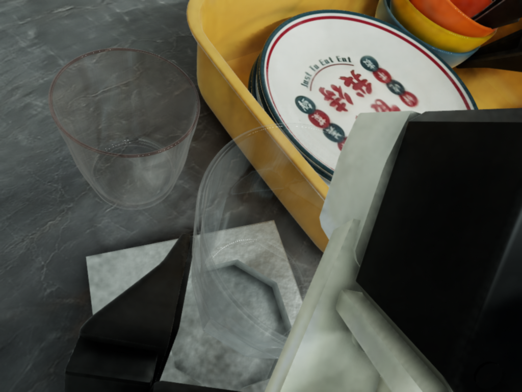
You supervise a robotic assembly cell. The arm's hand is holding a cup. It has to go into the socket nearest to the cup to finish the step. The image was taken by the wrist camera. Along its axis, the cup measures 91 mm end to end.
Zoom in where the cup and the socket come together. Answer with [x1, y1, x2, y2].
[30, 82, 340, 392]
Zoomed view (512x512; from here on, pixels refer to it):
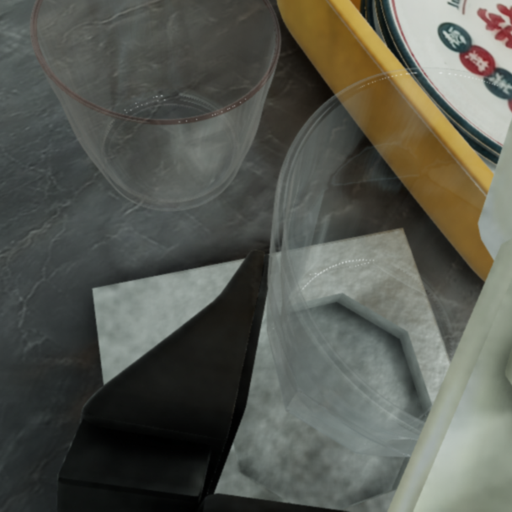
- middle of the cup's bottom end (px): (362, 348)
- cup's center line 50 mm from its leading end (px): (414, 297)
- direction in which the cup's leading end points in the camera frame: [-0.29, 0.49, 0.82]
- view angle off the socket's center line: 15°
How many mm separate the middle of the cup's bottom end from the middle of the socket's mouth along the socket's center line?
Hard to tell when looking along the axis: roughly 0 to 19 mm. A look from the side would settle it.
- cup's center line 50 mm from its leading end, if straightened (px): (408, 299)
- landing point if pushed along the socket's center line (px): (355, 356)
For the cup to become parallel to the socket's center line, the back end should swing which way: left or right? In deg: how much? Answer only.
left, 2°
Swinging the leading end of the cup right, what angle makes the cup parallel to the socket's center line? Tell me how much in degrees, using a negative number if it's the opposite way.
2
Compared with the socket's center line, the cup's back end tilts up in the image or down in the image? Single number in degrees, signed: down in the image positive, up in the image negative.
-1
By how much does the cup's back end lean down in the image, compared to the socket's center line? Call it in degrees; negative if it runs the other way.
-1
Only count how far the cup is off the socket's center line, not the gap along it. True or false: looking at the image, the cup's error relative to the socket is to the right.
True
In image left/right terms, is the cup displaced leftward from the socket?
No
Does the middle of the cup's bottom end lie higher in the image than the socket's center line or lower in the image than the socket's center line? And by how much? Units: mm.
higher, 13.1 mm
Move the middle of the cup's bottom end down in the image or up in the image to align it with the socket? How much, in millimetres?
down, 13.1 mm
